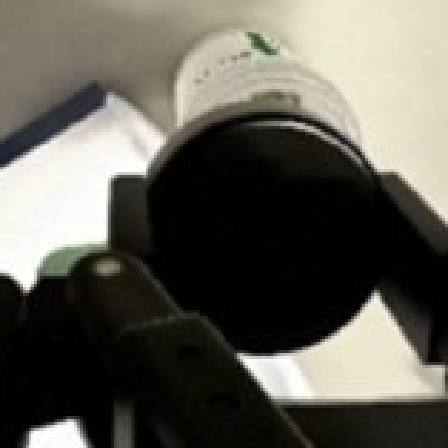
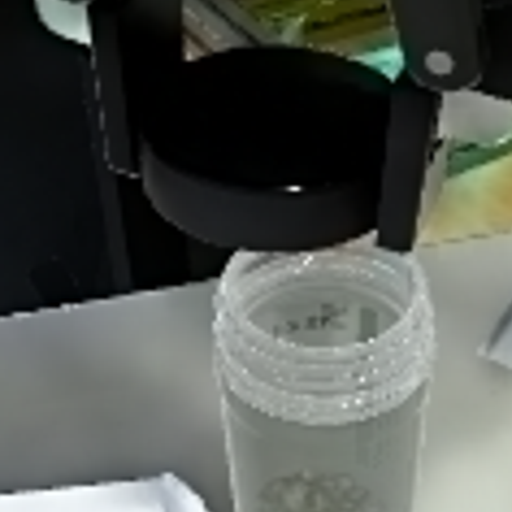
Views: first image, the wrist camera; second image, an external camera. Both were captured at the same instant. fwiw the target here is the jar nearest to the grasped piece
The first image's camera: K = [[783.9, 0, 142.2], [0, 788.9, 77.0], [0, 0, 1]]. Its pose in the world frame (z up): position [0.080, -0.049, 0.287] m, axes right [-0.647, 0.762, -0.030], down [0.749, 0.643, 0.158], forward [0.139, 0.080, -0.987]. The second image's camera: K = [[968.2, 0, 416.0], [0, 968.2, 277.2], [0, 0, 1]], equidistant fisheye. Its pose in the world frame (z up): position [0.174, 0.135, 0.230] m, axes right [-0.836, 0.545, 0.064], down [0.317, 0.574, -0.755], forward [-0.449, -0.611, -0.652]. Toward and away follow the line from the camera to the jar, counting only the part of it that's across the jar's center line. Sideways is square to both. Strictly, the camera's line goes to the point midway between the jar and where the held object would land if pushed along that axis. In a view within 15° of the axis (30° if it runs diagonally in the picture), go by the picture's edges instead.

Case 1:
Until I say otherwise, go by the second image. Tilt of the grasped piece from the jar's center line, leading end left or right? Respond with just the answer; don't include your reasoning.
left

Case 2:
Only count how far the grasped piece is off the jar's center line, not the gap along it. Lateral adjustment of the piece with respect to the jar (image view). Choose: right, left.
Right

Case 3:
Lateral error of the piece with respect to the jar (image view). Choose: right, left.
Left
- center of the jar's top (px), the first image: (276, 165)
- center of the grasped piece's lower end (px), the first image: (255, 216)
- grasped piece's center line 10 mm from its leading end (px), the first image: (263, 233)
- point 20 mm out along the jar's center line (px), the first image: (289, 189)
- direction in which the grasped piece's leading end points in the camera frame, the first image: [-0.02, -0.16, 0.99]
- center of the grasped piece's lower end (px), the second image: (276, 167)
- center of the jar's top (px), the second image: (324, 281)
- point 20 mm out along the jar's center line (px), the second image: (324, 202)
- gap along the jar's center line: 28 mm
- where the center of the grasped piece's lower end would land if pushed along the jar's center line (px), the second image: (280, 281)
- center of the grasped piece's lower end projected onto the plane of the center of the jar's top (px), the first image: (242, 178)
